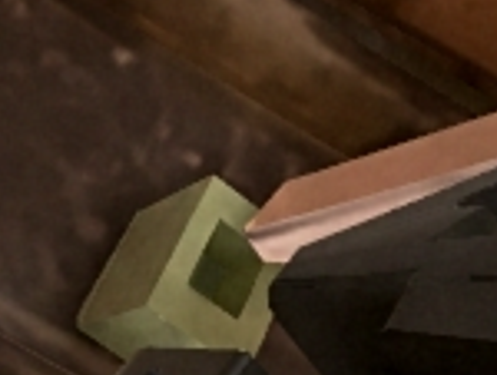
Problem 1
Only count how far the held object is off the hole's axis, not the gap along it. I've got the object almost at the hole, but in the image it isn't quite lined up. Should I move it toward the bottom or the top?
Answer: bottom
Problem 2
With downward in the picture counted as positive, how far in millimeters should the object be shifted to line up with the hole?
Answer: +6 mm
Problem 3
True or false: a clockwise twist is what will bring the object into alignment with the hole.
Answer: False
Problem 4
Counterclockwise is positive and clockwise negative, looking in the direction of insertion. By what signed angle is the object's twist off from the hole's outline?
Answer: -14°
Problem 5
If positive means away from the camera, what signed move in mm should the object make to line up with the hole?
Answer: -10 mm
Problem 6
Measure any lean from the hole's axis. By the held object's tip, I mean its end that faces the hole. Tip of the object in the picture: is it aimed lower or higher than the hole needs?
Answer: higher
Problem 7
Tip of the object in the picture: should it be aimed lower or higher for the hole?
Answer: lower
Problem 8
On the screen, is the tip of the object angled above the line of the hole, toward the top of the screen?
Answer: Yes
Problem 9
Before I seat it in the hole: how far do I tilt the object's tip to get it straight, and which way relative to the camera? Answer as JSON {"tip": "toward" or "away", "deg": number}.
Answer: {"tip": "away", "deg": 4}
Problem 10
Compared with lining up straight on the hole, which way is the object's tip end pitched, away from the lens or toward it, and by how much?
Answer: Toward the lens, 4°
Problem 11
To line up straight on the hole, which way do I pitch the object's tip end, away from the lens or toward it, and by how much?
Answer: Away from the lens, 4°
